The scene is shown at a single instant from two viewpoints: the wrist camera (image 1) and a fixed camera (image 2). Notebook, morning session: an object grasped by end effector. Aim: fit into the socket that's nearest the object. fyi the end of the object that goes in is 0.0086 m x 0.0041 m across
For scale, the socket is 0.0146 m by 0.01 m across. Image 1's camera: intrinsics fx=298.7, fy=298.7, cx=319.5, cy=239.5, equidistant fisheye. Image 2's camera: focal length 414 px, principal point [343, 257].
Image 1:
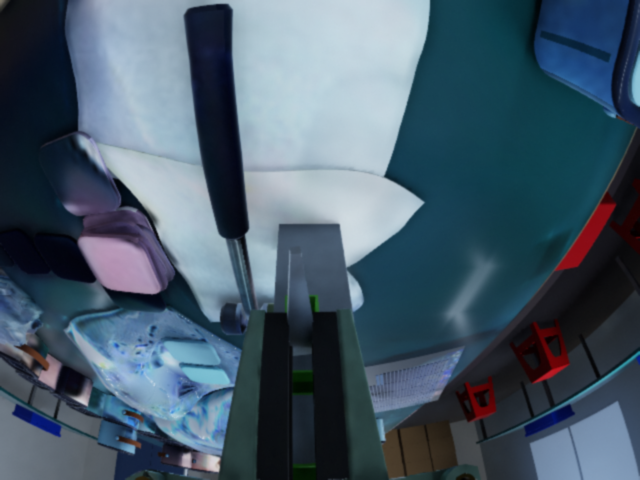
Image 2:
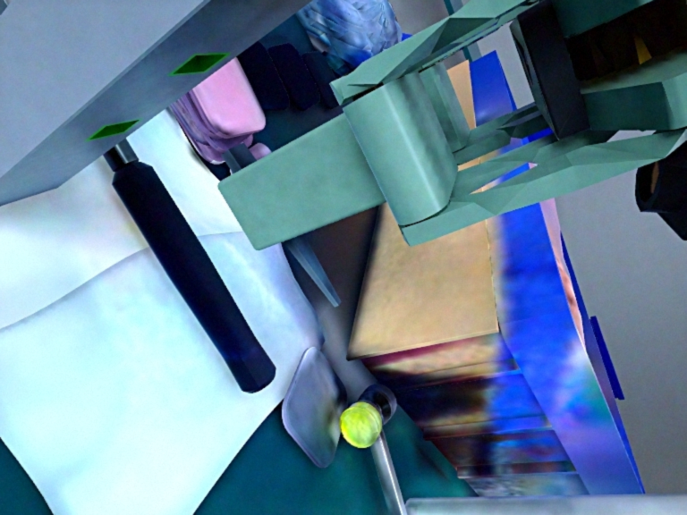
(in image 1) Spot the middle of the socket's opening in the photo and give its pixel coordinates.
[303, 382]
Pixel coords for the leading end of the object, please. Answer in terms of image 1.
[302, 350]
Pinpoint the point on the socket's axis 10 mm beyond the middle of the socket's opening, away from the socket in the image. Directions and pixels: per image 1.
[303, 374]
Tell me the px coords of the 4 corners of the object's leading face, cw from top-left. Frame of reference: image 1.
[291, 347], [312, 344], [313, 353], [292, 356]
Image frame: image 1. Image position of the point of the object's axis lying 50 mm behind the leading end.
[297, 280]
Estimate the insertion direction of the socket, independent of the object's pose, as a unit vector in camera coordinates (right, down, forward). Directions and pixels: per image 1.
[-0.04, 0.73, 0.69]
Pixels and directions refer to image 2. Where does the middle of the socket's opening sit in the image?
[200, 64]
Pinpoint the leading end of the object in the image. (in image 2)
[232, 148]
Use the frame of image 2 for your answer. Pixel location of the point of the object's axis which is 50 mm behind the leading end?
[320, 277]
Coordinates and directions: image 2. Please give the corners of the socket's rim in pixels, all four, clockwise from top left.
[172, 74], [195, 55], [226, 54], [204, 71]
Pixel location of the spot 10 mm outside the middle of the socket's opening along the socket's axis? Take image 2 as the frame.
[218, 97]
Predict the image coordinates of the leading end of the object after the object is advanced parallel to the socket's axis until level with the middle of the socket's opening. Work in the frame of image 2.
[189, 72]
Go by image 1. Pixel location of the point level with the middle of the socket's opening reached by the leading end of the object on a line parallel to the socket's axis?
[303, 372]
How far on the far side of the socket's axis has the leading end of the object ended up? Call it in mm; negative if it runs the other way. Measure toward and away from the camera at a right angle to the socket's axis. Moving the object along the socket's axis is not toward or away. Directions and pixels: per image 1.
4.8
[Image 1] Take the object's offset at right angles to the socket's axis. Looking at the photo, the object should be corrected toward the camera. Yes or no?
Yes
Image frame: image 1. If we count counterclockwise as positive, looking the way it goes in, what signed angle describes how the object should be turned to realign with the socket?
-5°
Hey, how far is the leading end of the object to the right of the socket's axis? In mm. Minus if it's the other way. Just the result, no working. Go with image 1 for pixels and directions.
-0.2
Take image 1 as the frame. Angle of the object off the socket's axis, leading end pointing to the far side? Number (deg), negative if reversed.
6
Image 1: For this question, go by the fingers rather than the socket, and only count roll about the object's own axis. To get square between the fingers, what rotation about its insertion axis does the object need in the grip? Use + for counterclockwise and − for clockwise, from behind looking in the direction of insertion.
-6°
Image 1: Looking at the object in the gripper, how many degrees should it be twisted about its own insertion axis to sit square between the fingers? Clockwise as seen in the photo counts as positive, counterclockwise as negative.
6°
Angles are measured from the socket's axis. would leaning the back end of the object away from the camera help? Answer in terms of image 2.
yes
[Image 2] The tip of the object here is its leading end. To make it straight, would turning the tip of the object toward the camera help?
Yes
